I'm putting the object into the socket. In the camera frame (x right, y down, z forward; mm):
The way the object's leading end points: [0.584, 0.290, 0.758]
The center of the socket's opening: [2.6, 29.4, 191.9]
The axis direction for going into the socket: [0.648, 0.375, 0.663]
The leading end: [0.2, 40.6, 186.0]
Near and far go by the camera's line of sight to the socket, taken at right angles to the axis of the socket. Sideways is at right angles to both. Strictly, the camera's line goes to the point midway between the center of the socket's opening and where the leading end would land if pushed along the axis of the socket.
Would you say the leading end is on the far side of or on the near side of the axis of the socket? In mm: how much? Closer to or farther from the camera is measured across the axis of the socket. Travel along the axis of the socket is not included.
Near side, 4 mm

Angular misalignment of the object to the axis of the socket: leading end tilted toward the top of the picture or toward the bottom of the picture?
Up

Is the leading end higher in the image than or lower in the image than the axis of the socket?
Lower

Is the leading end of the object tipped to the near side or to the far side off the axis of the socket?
Far side
